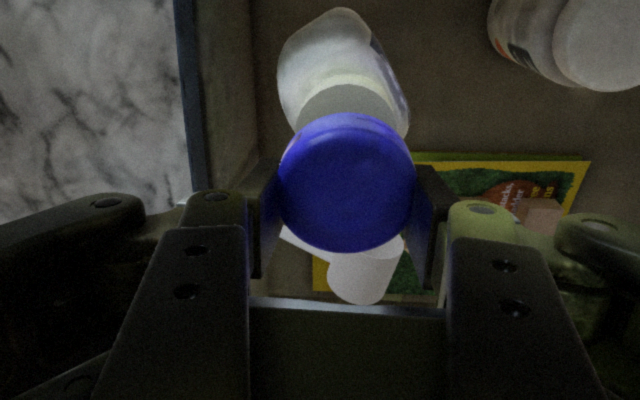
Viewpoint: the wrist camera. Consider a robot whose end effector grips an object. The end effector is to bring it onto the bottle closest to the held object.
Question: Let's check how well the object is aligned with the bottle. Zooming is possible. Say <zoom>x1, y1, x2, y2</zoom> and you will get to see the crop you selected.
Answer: <zoom>230, 20, 480, 270</zoom>
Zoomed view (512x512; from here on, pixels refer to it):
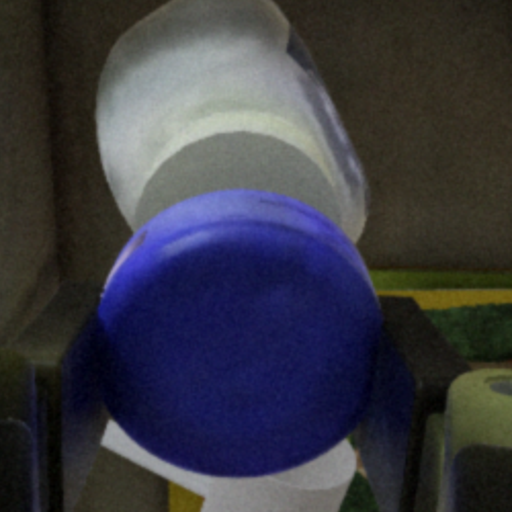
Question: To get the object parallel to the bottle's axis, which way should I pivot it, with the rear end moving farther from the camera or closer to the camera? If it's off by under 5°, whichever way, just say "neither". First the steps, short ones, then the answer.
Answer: Leading end at (237, 314)
10 mm back along its center line: (237, 345)
If it were straight, that would be at (237, 345)
The difference has a component of 0.8 px farther from the camera
At about 6.34 px/mm, that's 0.8 / 6.34 = 0.1 mm
Its rear end leans asin(0.1 / 10) = 1° that way, so its leading end points closer to the camera
Answer: neither
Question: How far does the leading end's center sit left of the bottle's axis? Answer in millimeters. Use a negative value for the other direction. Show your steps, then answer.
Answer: Leading end at (237, 314), bottle at (237, 235)
Gap along the axis ≈ 24.0 mm
Pushed straight on, it lands at (236, 255)
Its miss has a component of 0.6 px left
Scale that way ≈ 5.72 px/mm
Offset = 0.6 / 5.72 = 0.1 mm
Answer: +0.1
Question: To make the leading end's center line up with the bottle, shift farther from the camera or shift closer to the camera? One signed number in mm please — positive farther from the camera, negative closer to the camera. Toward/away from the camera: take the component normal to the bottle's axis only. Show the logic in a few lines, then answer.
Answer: Leading end at (237, 314), bottle at (237, 235)
Gap along the axis ≈ 24.0 mm
Pushed straight on, it lands at (236, 255)
Its miss has a component of 19.9 px farther from the camera
Scale that way ≈ 5.4 px/mm
Offset = 19.9 / 5.4 = 3.7 mm
Answer: -3.7
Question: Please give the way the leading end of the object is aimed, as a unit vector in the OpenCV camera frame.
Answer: [0.05, -0.50, 0.87]
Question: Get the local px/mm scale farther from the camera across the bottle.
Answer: 5.5
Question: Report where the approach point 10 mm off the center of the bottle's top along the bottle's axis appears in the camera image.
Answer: (237, 257)
